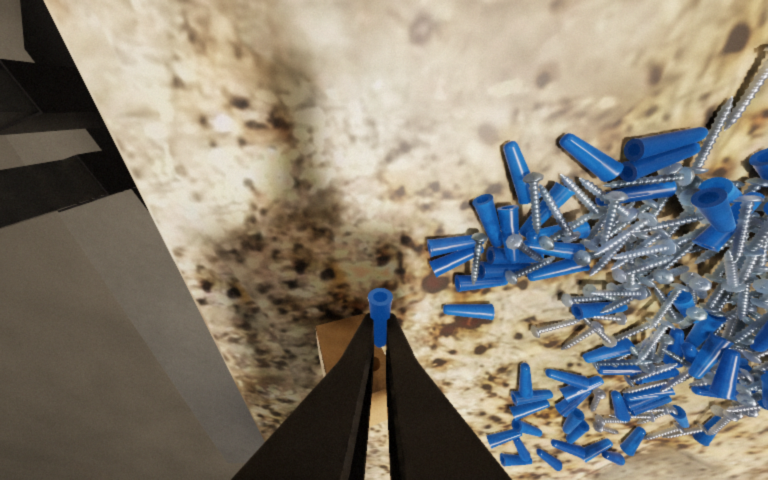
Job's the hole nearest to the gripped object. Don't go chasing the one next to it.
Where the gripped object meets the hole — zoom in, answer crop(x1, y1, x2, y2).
crop(300, 250, 470, 420)
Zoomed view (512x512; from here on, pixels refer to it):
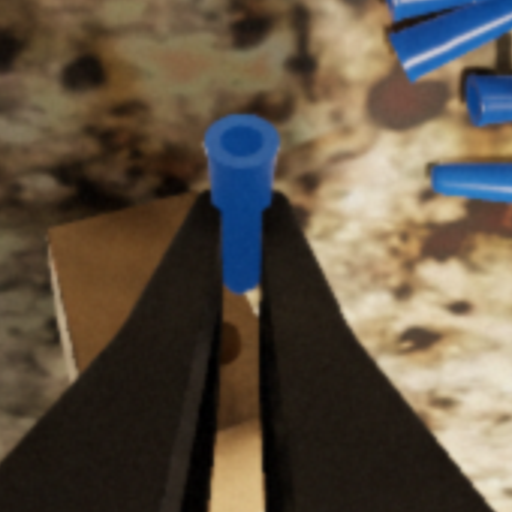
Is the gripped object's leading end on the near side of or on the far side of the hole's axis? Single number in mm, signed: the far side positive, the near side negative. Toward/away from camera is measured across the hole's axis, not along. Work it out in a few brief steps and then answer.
Leading end at (241, 281), hole at (216, 342)
Gap along the axis ≈ 22.3 mm
Pushed straight in, it lands at (238, 381)
Its miss has a component of 38.7 px to the near side
Scale that way ≈ 5.67 px/mm
Offset = 38.7 / 5.67 = 6.8 mm
Answer: -6.8
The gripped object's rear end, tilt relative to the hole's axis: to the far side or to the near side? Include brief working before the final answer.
If it were straight, the gripped object would be seen about 41° from end-on
It's seen about 36° from end-on
Its rear end leans 41 - 36 = 5° to the near side, so its leading end points to the far side
Answer: Near side
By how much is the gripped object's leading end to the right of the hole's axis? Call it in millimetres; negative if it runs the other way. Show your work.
Leading end at (241, 281), hole at (216, 342)
Gap along the axis ≈ 22.3 mm
Pushed straight in, it lands at (238, 381)
Its miss has a component of 22.6 px right
Scale that way ≈ 6.24 px/mm
Offset = 22.6 / 6.24 = 3.6 mm
Answer: +3.6
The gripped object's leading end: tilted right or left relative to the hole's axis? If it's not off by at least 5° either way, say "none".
none
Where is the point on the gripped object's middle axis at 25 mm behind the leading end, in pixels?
(241, 157)
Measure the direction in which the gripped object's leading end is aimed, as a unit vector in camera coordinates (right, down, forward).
[-0.01, 0.84, 0.54]
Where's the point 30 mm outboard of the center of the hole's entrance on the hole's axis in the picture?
(217, 206)
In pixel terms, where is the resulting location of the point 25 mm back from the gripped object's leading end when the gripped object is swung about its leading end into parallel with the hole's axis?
(245, 145)
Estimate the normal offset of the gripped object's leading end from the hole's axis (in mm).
7.7 mm
